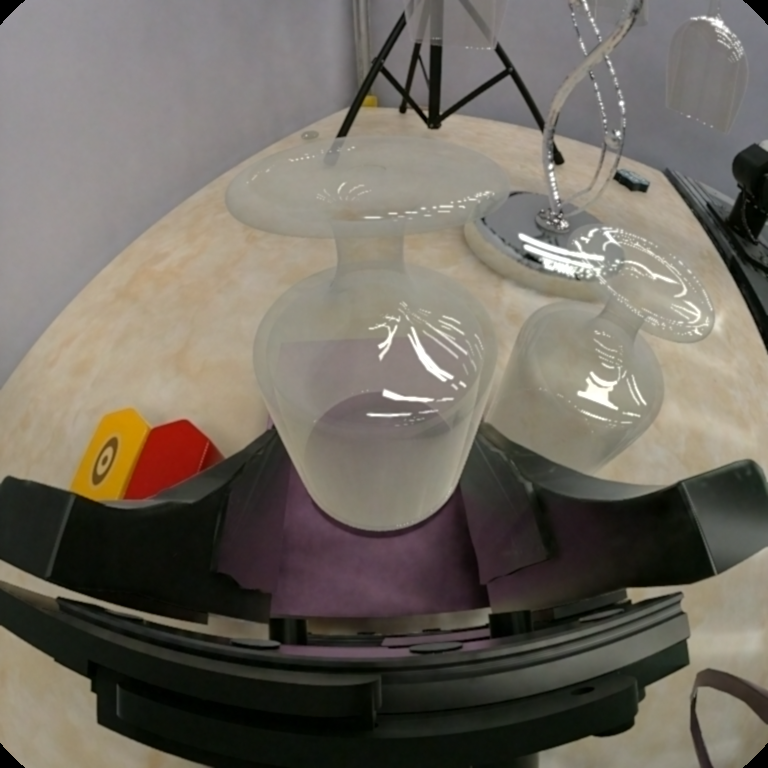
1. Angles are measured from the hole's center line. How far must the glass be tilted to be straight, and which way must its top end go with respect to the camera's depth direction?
4 degrees, top end toward the camera
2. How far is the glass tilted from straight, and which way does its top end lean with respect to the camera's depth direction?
4 degrees, top end away from the camera
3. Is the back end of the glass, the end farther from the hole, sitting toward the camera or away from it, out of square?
Away from it
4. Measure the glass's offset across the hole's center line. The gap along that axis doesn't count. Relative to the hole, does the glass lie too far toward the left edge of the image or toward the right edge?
It lies too far toward the right edge.
